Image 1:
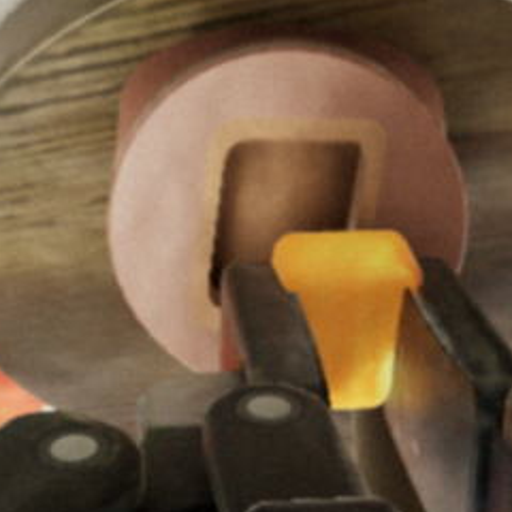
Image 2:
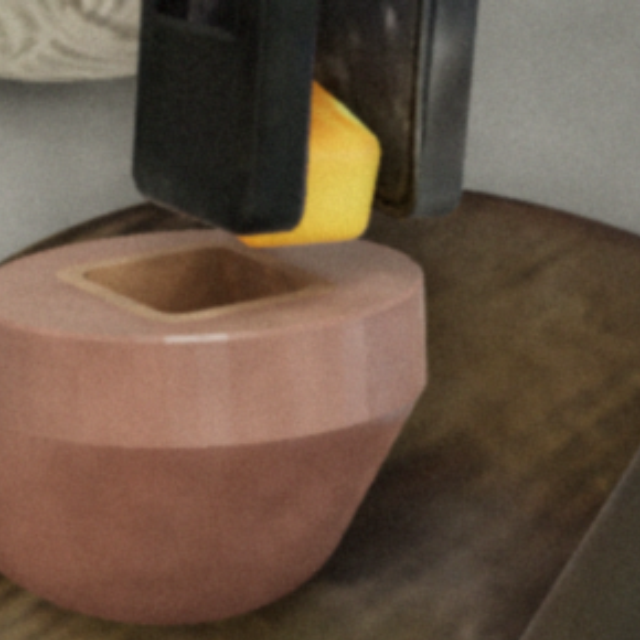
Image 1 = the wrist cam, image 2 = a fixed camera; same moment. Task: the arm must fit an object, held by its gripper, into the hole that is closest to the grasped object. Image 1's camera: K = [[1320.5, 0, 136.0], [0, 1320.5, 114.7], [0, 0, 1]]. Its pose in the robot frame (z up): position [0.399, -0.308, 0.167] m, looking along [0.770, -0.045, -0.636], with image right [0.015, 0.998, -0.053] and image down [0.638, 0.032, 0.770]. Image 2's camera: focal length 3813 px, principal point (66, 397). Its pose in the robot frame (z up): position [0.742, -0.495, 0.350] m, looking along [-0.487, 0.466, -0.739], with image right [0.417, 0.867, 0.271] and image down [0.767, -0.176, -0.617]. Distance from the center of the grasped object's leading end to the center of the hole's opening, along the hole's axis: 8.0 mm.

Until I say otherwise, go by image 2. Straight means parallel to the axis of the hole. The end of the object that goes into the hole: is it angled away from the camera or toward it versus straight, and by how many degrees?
Away from the camera, 12°

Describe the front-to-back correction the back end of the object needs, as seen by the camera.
Leaning away from the camera

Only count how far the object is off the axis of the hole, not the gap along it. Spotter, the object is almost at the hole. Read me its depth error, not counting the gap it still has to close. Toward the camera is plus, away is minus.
+2.8 mm

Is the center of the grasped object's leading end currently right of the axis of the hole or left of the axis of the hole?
right

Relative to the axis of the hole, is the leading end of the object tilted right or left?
left

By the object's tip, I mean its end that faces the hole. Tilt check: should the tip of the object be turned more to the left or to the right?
right
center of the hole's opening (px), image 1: (286, 226)
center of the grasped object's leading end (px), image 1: (326, 292)
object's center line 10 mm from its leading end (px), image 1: (340, 342)
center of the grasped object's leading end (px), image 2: (263, 207)
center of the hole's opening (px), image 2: (195, 279)
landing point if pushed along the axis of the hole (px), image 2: (266, 282)
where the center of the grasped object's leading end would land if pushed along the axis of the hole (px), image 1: (321, 272)
